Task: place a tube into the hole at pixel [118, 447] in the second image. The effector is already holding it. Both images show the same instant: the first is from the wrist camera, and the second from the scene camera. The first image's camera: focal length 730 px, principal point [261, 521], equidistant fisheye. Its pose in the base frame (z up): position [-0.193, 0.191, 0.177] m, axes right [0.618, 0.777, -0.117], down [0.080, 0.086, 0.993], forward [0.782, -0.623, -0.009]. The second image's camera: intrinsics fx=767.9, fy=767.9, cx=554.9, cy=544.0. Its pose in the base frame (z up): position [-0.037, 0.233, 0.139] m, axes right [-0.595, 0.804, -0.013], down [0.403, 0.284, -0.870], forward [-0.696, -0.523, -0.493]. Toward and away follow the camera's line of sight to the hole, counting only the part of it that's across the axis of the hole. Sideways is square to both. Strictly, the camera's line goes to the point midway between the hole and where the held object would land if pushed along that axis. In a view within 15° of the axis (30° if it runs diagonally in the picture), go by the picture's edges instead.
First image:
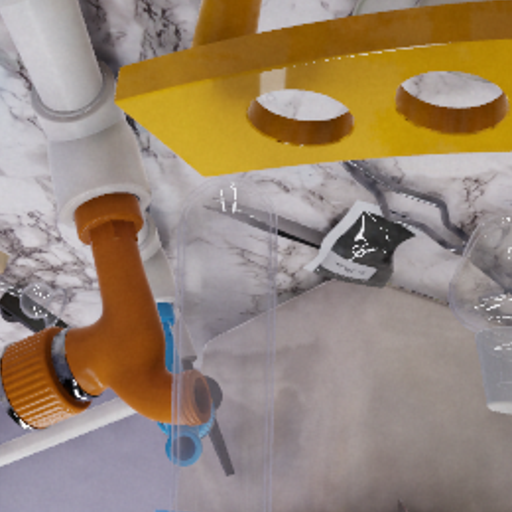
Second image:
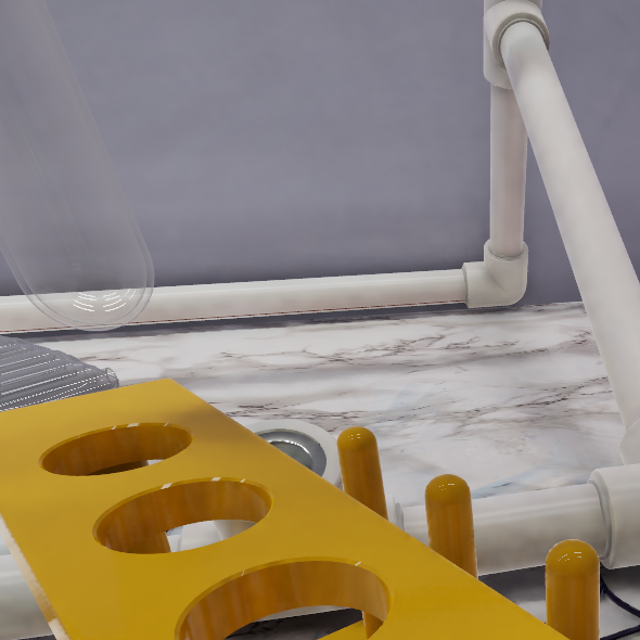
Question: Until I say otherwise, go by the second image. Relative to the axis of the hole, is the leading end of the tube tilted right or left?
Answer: Right
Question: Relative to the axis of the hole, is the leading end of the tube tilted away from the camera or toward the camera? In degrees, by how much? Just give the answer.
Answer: Away, 3 degrees
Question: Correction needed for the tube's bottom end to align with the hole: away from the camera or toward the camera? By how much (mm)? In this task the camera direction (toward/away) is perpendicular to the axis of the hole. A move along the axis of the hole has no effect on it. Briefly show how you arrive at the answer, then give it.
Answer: The second image: leading end at [113, 326], hole at [118, 447]
The first image: leading end at [229, 178], hole at [300, 119]
Let g be the gap along the axis, d the offset away from the second image's camera, and s the offset to the right in the second image
s ≈ 4.4 mm
In the second image it looks 19.5 mm out along the axis: 0.95 g + 0.32 d - 0.01 s = 19.5
In the first image it looks -12.5 mm across the axis (right is positive): -0.96 d - 0.28 s = -12.5
Solving: g = 16.6 mm, d = 11.7 mm
Answer: Toward, 11.7 mm
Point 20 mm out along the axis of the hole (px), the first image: [290, 202]
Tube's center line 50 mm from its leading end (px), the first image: [222, 427]
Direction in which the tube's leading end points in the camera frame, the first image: [0.03, -0.99, -0.12]
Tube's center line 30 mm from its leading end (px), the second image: [19, 125]
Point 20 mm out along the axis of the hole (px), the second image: [80, 323]
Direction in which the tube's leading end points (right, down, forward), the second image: [0.11, 0.80, 0.59]
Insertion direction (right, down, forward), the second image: [0.01, 0.87, 0.49]
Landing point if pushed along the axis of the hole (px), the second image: [141, 421]
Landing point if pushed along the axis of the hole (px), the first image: [240, 111]
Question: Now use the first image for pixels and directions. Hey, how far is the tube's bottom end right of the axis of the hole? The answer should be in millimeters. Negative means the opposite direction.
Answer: -12.5
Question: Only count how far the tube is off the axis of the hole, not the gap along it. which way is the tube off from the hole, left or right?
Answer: left
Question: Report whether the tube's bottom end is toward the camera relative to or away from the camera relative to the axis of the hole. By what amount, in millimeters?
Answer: Toward, 0.3 mm
